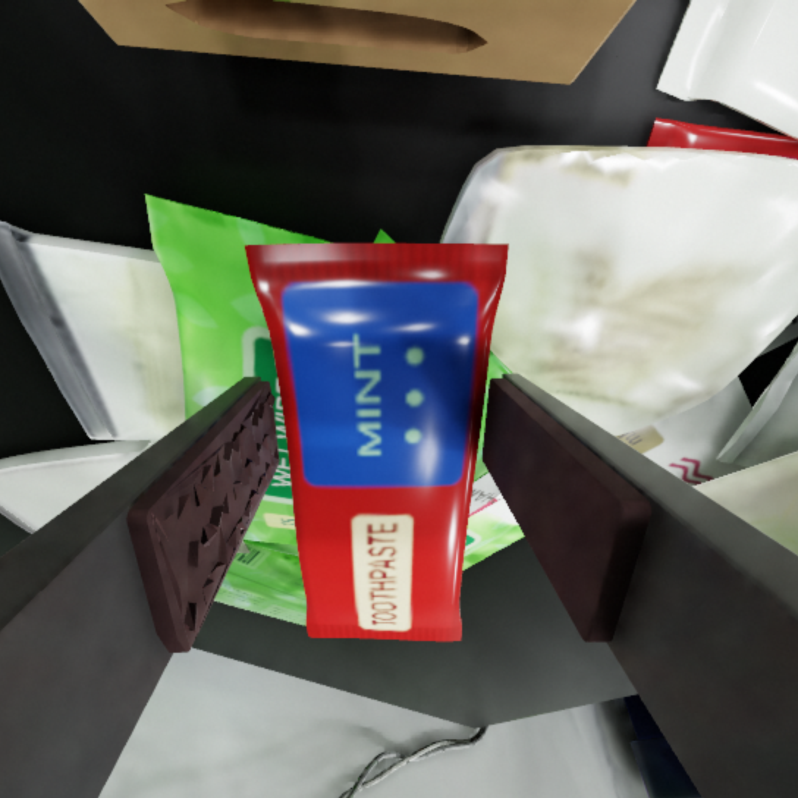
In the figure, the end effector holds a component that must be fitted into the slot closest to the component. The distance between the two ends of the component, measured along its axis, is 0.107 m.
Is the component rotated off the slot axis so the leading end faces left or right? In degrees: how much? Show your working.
Leading end at (378, 241)
50 mm back along its center line: (384, 482)
If it were straight, that would be at (366, 500)
The difference has a component of 20.1 px right
At about 4.42 px/mm, that's 20.1 / 4.42 = 4.5 mm
Its rear end leans asin(4.5 / 50) = 5° that way, so its leading end points left
So: 5° left

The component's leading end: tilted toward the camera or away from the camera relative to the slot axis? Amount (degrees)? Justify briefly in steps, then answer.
If it were straight, the component would be seen about 79° from end-on
It's seen about 90° from end-on
Its rear end leans 90 - 79 = 11° away from the camera, so its leading end points toward the camera
So: 11° toward

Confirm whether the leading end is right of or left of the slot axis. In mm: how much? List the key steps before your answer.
Leading end at (378, 241), slot at (331, 26)
Gap along the axis ≈ 30.6 mm
Pushed straight in, it lands at (388, 28)
Its miss has a component of 56.9 px right
Scale that way ≈ 6.31 px/mm
Offset = 56.9 / 6.31 = 9.0 mm
So: 9.0 mm right

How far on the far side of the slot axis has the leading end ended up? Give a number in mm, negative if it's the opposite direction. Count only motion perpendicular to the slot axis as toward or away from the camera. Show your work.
Leading end at (378, 241), slot at (331, 26)
Gap along the axis ≈ 30.6 mm
Pushed straight in, it lands at (388, 28)
Its miss has a component of 4.8 px toward the camera
Scale that way ≈ 4.39 px/mm
Offset = 4.8 / 4.39 = 1.1 mm
So: -1.1

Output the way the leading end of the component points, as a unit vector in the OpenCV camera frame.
[-0.02, -0.88, -0.47]

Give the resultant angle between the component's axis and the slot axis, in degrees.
12
